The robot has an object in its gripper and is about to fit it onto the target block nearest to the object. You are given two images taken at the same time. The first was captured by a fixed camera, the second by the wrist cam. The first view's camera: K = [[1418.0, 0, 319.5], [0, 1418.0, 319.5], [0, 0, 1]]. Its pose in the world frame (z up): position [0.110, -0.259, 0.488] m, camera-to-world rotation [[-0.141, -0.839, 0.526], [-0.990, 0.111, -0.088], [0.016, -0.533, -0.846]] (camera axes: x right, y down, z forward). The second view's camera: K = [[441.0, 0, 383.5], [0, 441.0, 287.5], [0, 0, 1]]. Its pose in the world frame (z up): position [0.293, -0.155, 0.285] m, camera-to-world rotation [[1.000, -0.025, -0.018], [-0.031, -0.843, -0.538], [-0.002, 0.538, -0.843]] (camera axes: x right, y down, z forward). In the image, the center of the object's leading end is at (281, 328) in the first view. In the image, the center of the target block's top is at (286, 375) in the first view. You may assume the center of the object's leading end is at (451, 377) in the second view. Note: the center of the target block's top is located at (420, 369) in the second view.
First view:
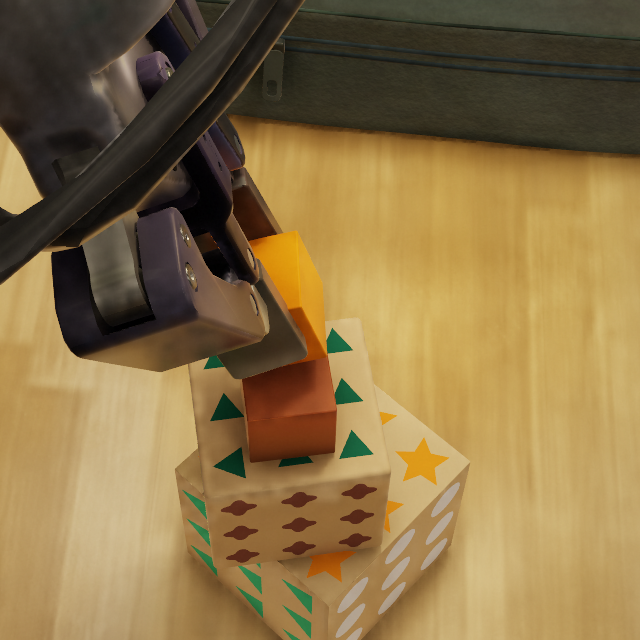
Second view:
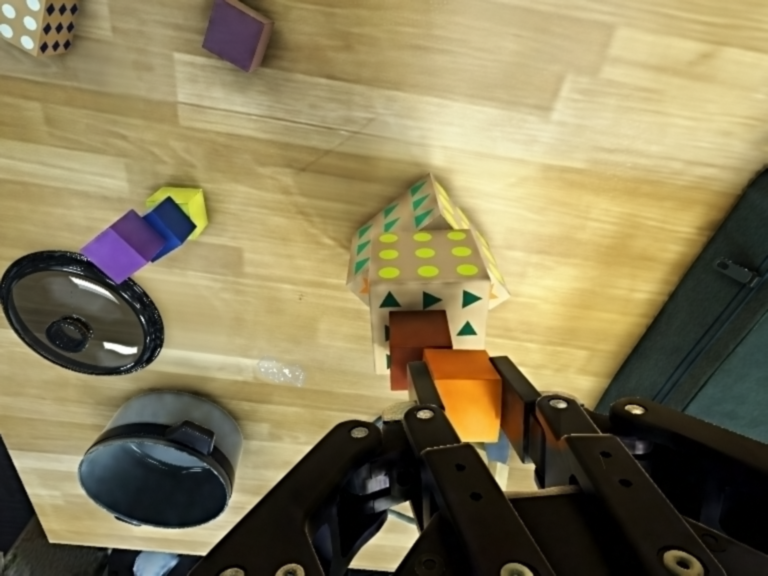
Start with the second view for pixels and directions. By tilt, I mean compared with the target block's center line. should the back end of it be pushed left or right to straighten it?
left
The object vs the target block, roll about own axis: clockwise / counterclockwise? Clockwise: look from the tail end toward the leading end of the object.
clockwise
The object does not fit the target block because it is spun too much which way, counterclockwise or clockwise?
clockwise
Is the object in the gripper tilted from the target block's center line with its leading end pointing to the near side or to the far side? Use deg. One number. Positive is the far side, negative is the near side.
15.7
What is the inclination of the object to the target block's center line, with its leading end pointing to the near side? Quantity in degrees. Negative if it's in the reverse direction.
-15.7
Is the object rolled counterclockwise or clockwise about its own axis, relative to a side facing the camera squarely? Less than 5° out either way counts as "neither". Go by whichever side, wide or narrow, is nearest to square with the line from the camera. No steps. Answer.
clockwise
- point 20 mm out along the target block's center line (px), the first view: (286, 337)
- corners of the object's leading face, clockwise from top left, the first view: (237, 300), (322, 282), (327, 358), (238, 375)
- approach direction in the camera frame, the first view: [-0.02, 0.53, 0.85]
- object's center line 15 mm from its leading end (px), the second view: (460, 396)
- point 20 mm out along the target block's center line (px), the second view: (424, 406)
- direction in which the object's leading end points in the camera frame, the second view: [-0.06, -0.28, 0.96]
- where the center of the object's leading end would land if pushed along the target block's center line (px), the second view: (450, 369)
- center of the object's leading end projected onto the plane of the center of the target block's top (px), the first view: (281, 337)
